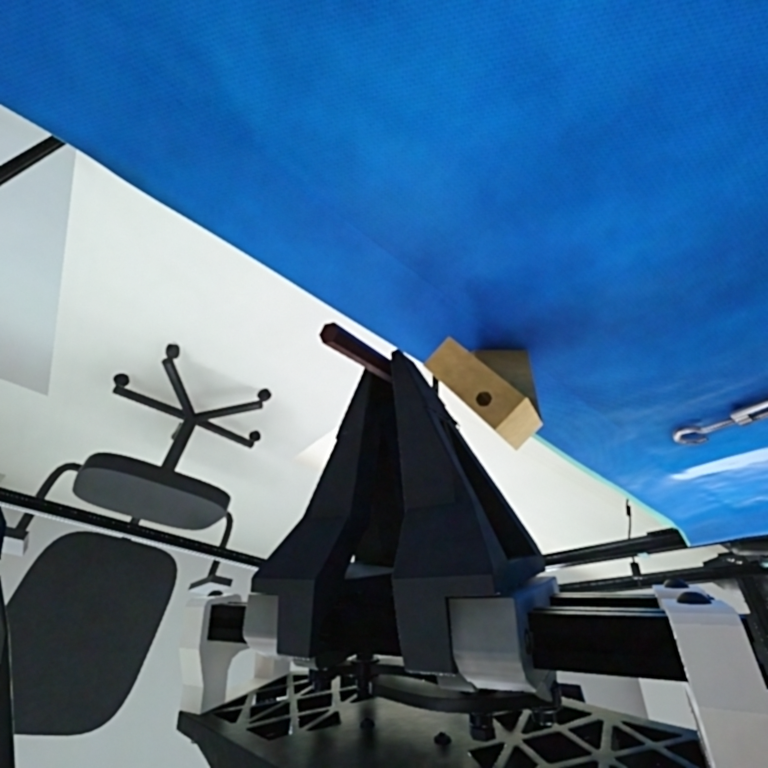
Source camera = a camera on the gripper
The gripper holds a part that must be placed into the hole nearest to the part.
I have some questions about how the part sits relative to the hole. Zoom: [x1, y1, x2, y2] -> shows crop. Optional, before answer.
[370, 350, 510, 490]
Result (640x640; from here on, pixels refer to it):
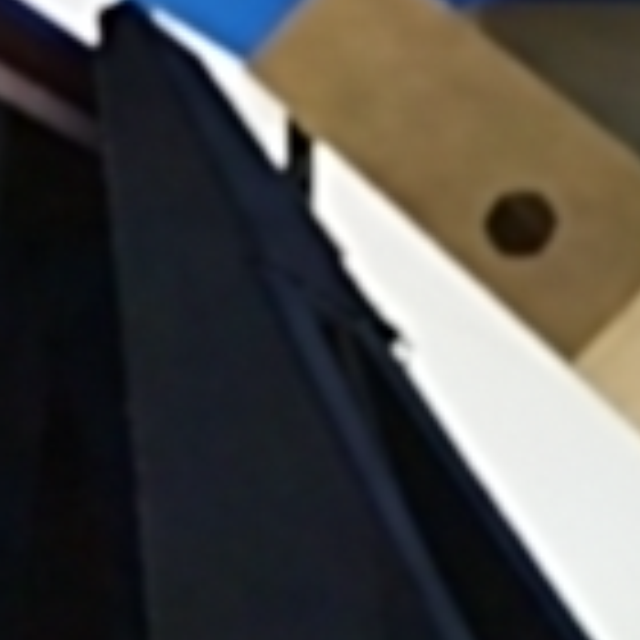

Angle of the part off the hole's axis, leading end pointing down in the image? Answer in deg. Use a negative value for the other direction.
-2

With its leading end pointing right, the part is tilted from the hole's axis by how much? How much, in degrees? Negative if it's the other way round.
2

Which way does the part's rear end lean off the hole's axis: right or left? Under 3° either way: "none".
none

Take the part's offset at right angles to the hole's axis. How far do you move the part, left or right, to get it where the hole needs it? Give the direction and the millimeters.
15.4 mm right

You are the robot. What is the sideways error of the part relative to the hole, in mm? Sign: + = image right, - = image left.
-15.4 mm

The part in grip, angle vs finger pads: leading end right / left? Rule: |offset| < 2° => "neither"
neither

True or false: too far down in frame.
True

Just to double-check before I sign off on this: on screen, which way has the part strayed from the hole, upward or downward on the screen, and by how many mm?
Downward, 4.6 mm

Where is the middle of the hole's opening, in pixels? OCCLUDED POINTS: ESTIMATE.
(520, 223)

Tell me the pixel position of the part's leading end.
(347, 254)

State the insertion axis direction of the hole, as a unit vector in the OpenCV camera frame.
[0.47, 0.32, 0.82]

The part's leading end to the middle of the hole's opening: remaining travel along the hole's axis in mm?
12.4 mm

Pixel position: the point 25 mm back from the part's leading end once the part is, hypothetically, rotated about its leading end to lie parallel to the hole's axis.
(256, 181)

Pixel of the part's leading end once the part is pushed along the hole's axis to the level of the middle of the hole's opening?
(385, 284)
